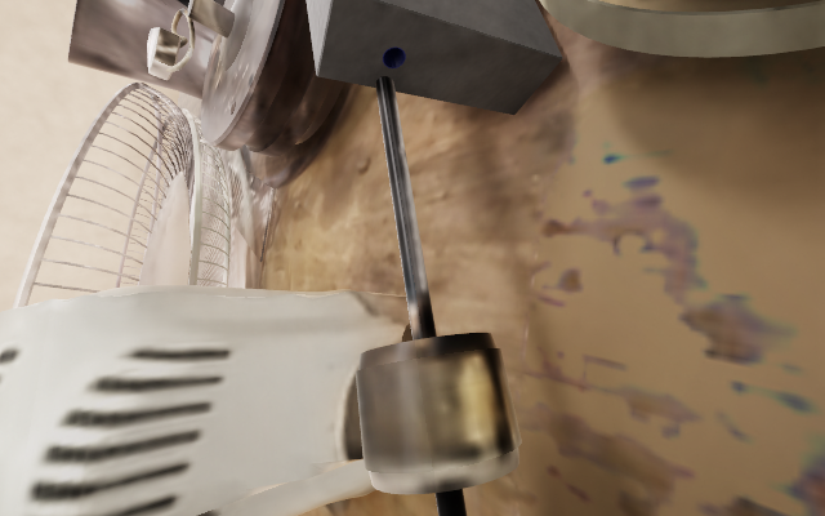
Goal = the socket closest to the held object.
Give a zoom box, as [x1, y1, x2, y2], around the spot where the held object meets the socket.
[330, 20, 470, 160]
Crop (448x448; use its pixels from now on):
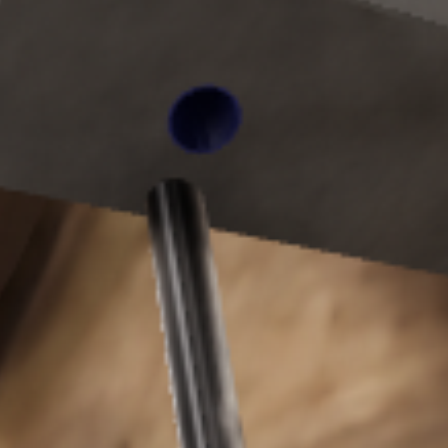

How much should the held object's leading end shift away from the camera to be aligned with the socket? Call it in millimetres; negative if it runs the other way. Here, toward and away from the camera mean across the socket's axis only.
-4

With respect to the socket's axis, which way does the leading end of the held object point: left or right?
right

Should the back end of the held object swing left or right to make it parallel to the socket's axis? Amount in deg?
3° right

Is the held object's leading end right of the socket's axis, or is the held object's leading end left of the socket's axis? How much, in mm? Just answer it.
5 mm left

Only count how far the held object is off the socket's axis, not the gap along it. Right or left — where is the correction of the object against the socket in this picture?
Right

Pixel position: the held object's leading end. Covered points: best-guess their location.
(173, 197)

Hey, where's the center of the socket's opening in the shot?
(204, 120)

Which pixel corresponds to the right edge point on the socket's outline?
(238, 110)

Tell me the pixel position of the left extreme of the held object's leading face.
(144, 204)

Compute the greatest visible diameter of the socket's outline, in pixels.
71

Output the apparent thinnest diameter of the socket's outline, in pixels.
61

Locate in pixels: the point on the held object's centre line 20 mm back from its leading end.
(196, 345)

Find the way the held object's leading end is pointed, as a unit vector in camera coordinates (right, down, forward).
[-0.15, -0.93, 0.33]

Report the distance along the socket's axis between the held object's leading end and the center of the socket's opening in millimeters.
5 mm

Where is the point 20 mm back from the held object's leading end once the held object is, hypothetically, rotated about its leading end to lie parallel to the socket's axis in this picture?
(205, 340)

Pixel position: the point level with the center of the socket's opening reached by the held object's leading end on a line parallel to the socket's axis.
(165, 161)
